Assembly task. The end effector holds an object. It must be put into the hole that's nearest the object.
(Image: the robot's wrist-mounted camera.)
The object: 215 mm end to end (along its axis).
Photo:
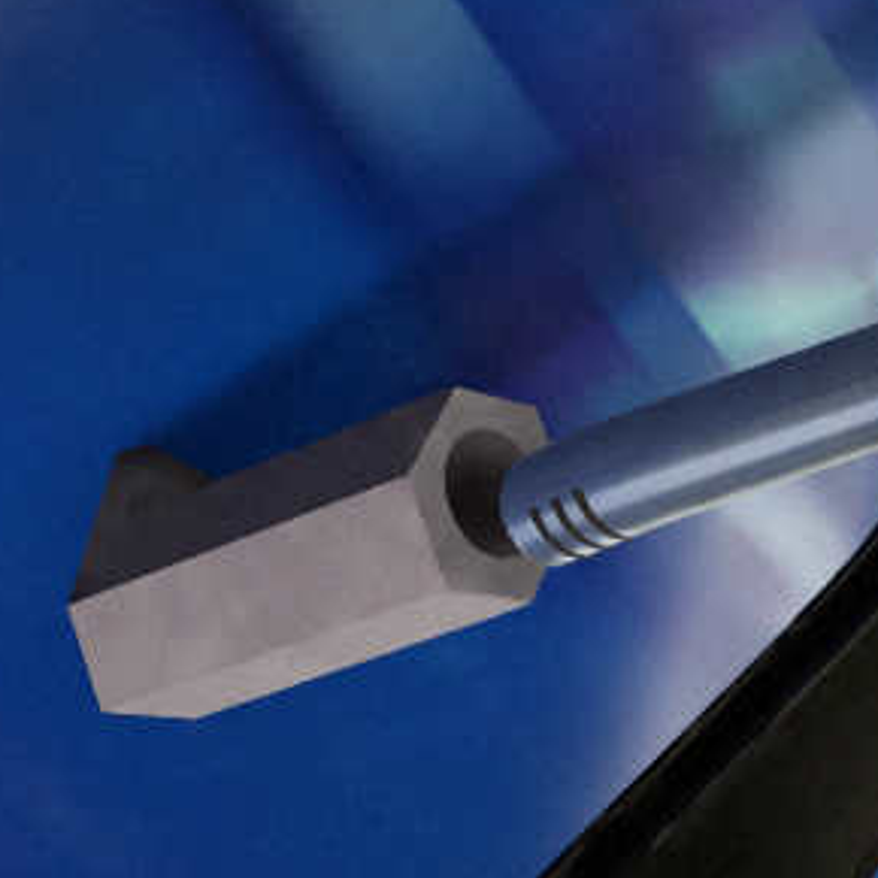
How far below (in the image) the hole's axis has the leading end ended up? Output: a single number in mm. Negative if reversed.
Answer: 3
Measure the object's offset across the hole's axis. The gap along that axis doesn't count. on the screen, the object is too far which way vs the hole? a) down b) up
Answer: a
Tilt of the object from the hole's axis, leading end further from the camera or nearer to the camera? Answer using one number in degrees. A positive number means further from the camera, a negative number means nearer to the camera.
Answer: 0
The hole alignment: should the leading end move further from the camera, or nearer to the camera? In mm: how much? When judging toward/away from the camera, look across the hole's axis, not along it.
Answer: 4 mm further
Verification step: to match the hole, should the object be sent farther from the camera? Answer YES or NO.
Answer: YES
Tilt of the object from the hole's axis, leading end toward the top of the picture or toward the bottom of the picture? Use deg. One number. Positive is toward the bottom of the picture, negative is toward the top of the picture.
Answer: 0
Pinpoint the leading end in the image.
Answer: (533,514)
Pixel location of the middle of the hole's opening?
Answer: (493,493)
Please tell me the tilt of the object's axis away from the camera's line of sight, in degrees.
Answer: 47
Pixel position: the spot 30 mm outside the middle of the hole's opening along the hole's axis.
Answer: (748,398)
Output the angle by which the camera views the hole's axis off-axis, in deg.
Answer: 46
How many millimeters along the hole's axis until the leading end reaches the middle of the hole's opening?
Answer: 8 mm
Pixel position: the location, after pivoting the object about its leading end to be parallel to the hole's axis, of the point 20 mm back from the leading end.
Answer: (709,450)
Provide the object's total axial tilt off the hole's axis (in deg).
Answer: 0
